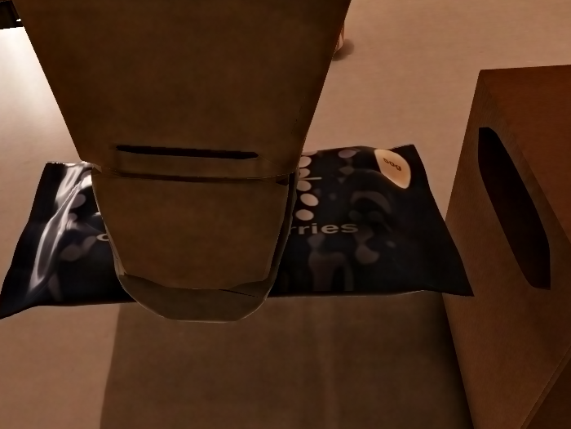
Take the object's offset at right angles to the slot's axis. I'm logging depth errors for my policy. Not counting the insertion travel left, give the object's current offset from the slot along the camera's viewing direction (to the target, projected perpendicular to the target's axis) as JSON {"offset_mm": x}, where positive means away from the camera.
{"offset_mm": 7}
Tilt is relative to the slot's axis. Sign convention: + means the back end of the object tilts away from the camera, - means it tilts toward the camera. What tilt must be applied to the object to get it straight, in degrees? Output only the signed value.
+5
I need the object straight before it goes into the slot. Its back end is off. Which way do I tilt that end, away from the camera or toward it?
Away from the camera.
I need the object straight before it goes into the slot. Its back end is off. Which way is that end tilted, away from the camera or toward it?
Toward the camera.
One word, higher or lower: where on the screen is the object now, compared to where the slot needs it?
lower
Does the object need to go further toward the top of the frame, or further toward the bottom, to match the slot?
Further toward the top
